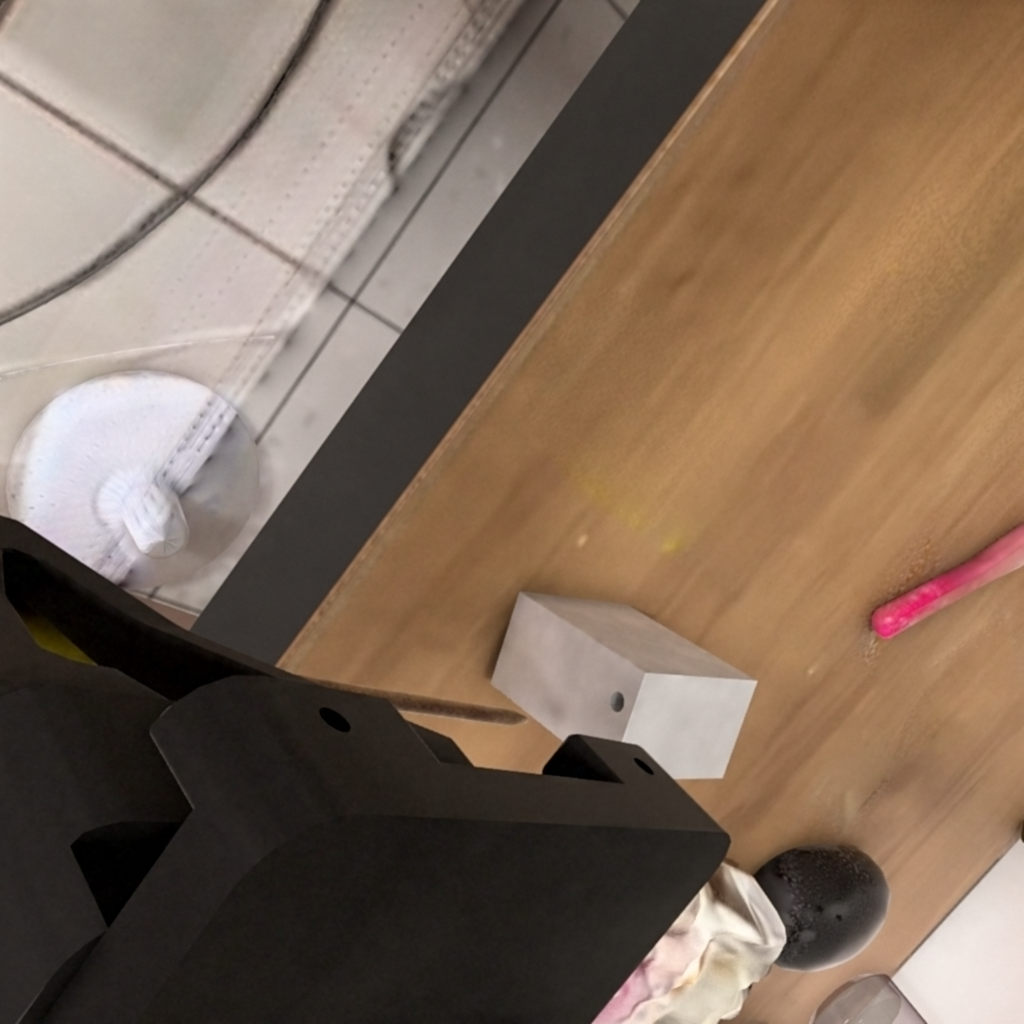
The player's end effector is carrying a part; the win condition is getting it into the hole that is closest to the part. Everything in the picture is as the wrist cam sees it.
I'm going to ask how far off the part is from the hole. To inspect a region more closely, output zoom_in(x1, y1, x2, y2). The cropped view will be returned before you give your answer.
zoom_in(420, 550, 670, 800)
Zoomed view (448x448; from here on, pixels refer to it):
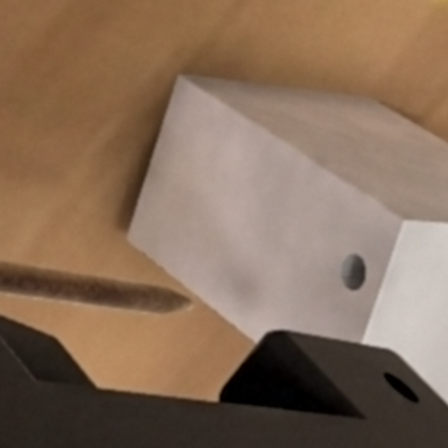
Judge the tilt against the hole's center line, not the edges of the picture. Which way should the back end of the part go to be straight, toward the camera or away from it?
Away from the camera, by 20°.
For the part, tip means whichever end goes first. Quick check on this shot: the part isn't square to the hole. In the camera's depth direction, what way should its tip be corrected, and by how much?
Toward the camera, 20°
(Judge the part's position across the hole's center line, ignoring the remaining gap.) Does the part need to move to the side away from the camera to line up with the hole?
No
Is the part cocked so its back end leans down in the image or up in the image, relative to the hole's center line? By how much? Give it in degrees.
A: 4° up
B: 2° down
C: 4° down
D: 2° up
A
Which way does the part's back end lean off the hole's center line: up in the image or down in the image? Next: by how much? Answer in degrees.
4° up
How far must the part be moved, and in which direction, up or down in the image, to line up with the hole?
5.5 mm up
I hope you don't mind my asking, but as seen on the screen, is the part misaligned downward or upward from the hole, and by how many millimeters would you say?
Downward, 5.5 mm
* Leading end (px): [189, 304]
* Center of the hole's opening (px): [353, 272]
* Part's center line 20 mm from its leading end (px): [114, 292]
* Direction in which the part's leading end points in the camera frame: [0.52, 0.24, 0.82]
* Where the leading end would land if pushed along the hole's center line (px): [310, 307]
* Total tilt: 20°
